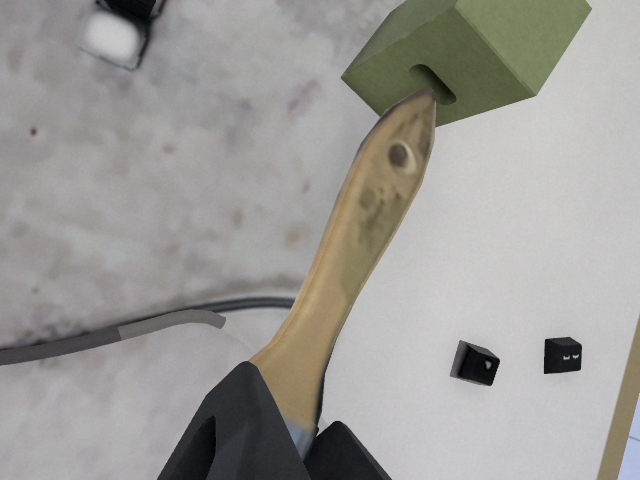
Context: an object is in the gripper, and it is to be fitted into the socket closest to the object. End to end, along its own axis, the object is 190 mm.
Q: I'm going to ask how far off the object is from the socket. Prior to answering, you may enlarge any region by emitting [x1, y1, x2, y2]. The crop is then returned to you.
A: [320, 30, 490, 200]
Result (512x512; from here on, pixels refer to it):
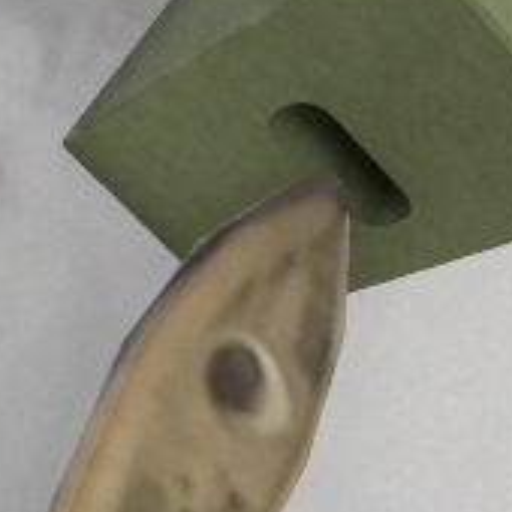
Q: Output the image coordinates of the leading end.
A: [324, 183]
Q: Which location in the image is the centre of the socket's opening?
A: [338, 166]
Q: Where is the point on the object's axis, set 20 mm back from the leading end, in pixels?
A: [265, 308]
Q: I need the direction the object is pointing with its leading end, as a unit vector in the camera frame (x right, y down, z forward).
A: [0.40, -0.78, 0.47]
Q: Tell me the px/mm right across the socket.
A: 9.0
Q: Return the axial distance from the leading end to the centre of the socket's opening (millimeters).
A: 3.1
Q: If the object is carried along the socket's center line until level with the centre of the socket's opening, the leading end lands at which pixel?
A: [339, 163]
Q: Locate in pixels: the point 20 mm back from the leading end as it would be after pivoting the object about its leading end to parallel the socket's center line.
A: [228, 319]
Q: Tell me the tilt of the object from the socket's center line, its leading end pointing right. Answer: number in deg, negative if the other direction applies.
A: -7
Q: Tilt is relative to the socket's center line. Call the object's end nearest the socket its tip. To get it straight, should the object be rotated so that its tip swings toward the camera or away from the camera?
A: Toward the camera
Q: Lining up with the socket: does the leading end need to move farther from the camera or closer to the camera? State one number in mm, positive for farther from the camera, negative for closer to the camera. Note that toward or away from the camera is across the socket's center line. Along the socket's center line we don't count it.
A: 0.5
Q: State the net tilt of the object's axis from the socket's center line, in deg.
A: 16
